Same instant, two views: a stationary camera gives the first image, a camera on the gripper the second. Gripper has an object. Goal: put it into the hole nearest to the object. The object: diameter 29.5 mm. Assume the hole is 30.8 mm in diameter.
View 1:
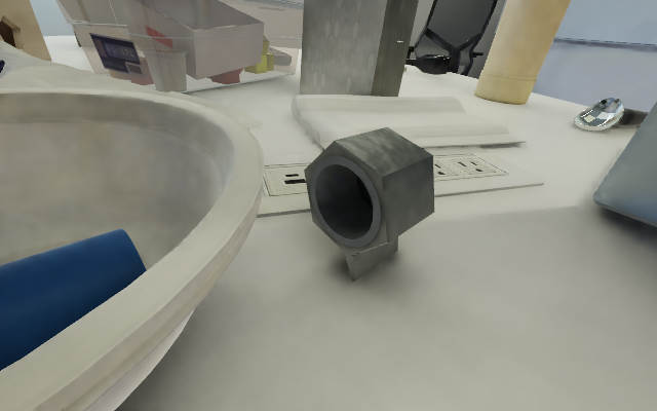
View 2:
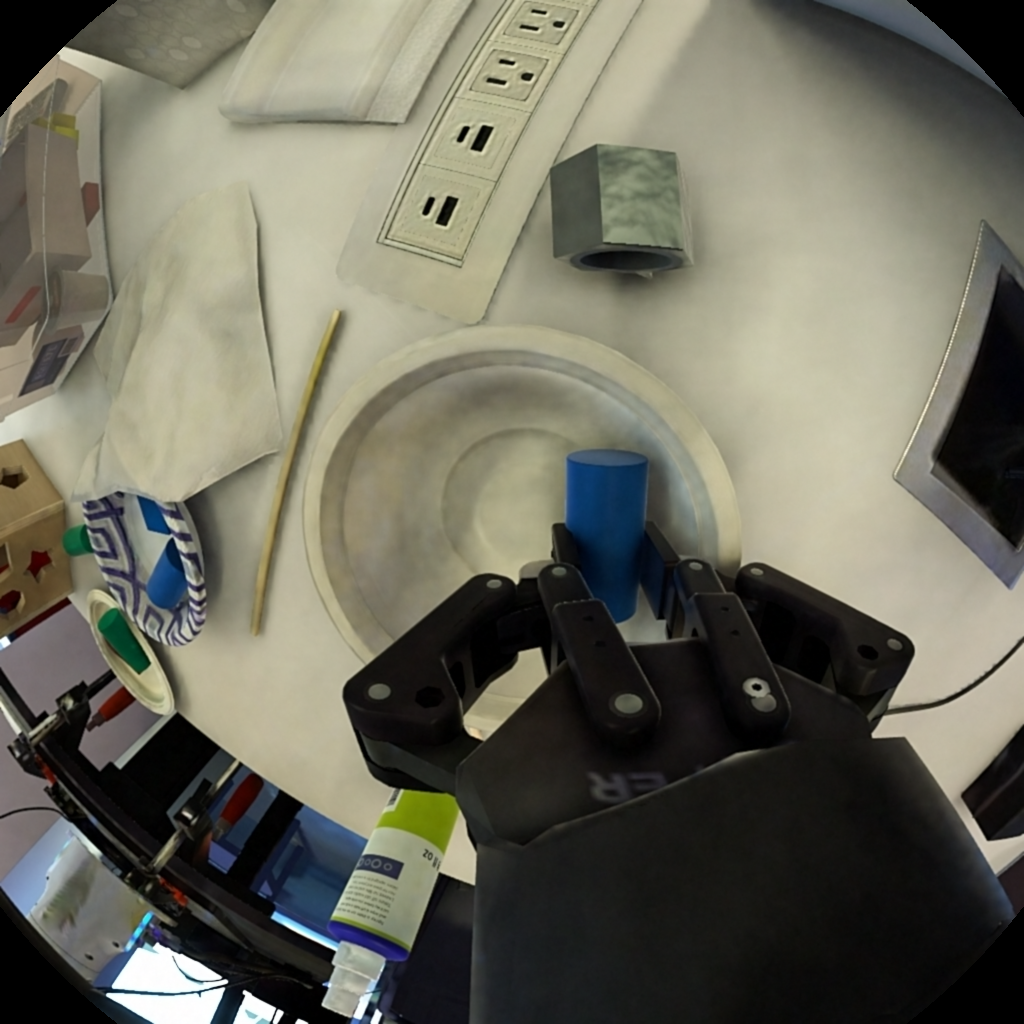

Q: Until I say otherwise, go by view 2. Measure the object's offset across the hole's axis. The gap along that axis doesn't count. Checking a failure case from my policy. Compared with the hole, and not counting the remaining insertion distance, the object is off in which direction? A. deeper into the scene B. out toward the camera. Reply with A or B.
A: A
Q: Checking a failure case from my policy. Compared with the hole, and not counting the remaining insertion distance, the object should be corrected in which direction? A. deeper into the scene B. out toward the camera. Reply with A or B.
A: B
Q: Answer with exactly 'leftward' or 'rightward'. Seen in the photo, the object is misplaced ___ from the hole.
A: leftward
